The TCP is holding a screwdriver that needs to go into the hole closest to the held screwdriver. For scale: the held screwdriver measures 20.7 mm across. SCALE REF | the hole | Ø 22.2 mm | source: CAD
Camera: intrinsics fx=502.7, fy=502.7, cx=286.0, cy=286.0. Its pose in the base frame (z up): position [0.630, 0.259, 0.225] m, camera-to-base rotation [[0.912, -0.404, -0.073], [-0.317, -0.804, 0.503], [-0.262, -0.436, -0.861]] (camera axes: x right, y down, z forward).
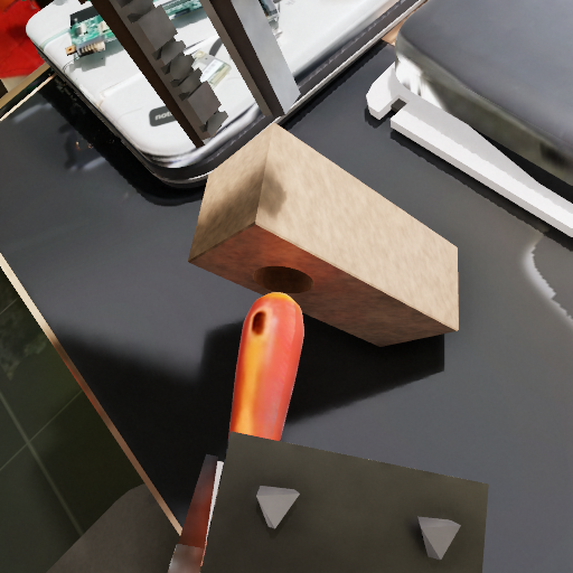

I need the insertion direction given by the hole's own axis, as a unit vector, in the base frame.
[0.45, 0.89, 0.00]
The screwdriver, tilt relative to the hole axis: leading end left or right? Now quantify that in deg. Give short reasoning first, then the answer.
Leading end at (279, 296)
30 mm back along its center line: (264, 381)
If it were straight, that would be at (266, 381)
The difference has a component of 2.4 px left
At about 3.1 px/mm, that's 2.4 / 3.1 = 0.8 mm
Its tail end leans asin(0.8 / 30) = 2° that way, so its leading end points right
=> right, 2 degrees
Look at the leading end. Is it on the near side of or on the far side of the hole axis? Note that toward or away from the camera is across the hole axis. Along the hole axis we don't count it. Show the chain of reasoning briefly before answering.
Leading end at (279, 296), hole at (283, 280)
Gap along the axis ≈ 8.3 mm
Pushed straight in, it lands at (282, 275)
Its miss has a component of 5.1 px to the near side
Scale that way ≈ 1.2 px/mm
Offset = 5.1 / 1.2 = 4.2 mm
=> near side
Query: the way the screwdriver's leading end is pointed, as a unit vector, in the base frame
[0.48, 0.88, 0.00]
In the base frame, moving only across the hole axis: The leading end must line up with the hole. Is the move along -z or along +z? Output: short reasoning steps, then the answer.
Move right ≈ 0.4 mm, along [0.84, -0.43, -0.33]
Move to the far side ≈ 4.2 mm, along [-0.30, 0.15, -0.94]
z: 0.4 × -0.33 + 4.2 × -0.94 = -4.1 mm
=> -z
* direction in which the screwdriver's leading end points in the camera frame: [0.16, -0.90, 0.41]
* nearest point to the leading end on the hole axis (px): (279, 301)
